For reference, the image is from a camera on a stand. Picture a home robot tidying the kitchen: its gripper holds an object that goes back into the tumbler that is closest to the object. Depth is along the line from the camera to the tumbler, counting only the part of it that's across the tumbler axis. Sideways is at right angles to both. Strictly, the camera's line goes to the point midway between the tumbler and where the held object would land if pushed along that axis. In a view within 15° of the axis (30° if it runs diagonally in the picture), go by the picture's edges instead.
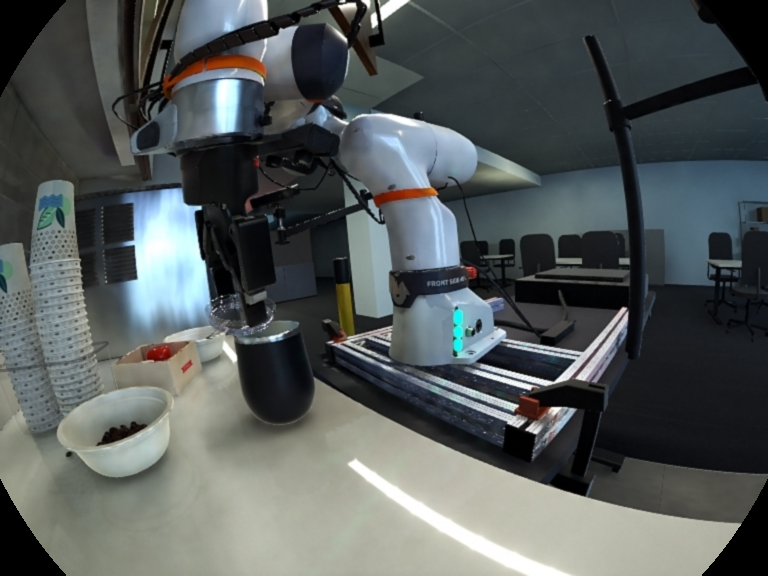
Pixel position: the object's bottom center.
(241, 320)
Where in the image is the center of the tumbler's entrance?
(266, 328)
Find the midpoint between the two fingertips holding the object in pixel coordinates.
(242, 318)
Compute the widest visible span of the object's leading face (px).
62 px
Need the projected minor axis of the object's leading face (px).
27 px
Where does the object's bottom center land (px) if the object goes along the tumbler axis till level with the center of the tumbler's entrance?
(243, 334)
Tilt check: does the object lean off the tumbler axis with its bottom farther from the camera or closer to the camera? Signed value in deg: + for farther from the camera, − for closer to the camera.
15
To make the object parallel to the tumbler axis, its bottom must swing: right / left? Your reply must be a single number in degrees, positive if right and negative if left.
6
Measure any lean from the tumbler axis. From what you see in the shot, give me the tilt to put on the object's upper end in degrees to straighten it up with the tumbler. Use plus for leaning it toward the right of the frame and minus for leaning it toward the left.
-6°
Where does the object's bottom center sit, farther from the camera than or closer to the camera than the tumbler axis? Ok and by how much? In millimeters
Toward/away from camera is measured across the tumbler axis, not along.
Hard to tell from this view: somewhere between 24.0 mm closer and 2.0 mm closer. I'd look again from closer, or from another side.
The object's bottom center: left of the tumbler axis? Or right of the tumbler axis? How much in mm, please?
left, 26.8 mm
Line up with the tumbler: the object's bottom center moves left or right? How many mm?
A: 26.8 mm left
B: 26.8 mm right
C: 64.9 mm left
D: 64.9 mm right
B
